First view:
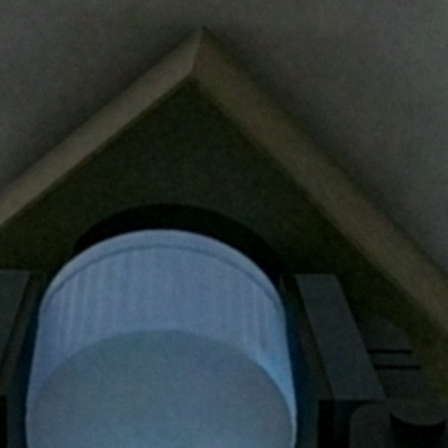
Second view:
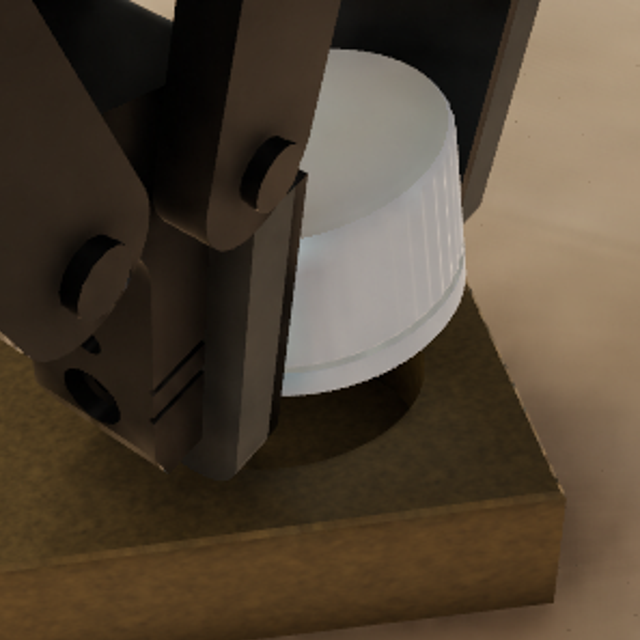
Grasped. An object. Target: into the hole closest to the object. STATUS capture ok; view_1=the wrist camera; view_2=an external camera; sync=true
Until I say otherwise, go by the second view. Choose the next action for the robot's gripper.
Swing the object's back end 5.0 deg to the right and 6.6 deg away from the viewer, pivoting on its leading end. Move the object 0.0043 m to the left and 0.0030 m away from the viewer. Then push it straight in.
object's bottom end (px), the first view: (161, 334)
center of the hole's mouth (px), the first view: (177, 308)
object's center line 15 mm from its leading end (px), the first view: (160, 419)
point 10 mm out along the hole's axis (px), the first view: (166, 357)
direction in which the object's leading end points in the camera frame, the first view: [0.01, -0.41, 0.91]
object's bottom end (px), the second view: (305, 288)
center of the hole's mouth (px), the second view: (268, 370)
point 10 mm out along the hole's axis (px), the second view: (263, 293)
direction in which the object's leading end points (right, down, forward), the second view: [0.27, 0.64, 0.72]
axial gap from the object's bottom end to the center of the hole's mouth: 0.0121 m
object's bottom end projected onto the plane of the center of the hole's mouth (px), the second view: (310, 383)
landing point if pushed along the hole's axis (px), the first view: (175, 275)
